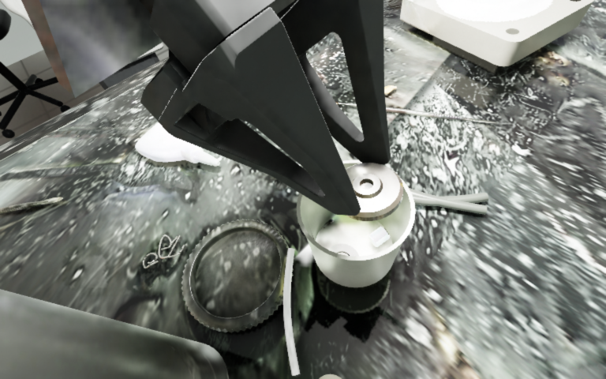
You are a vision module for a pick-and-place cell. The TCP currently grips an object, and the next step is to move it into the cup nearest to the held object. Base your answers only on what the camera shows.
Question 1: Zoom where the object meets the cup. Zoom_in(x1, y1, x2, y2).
zoom_in(250, 140, 480, 370)
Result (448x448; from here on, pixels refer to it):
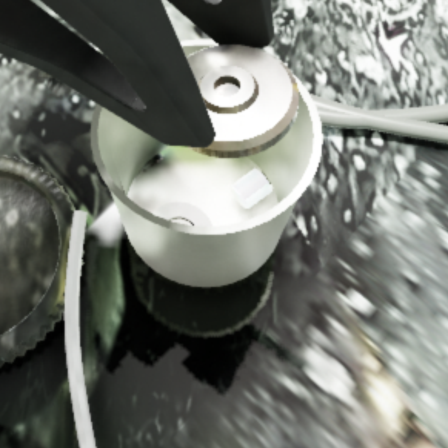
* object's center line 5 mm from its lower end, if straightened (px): (229, 92)
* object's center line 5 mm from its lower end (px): (227, 91)
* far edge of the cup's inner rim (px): (207, 44)
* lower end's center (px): (228, 104)
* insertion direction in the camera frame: [0.14, 0.57, 0.81]
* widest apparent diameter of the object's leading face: 135 px
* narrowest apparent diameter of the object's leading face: 105 px
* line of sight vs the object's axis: 36.8 degrees
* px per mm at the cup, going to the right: 3.8

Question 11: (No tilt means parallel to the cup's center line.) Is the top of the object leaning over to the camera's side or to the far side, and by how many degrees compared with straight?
To the far side, 2.7 degrees.

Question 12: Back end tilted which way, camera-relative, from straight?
Away from the camera.

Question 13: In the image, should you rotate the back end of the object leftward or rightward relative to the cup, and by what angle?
Rightward, 5.0°

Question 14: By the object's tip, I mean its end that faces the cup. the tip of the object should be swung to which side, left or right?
left

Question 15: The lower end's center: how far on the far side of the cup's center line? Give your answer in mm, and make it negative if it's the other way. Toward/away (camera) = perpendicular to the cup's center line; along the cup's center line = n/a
-3.5
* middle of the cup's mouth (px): (202, 125)
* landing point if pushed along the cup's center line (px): (225, 138)
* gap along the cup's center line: 16.1 mm
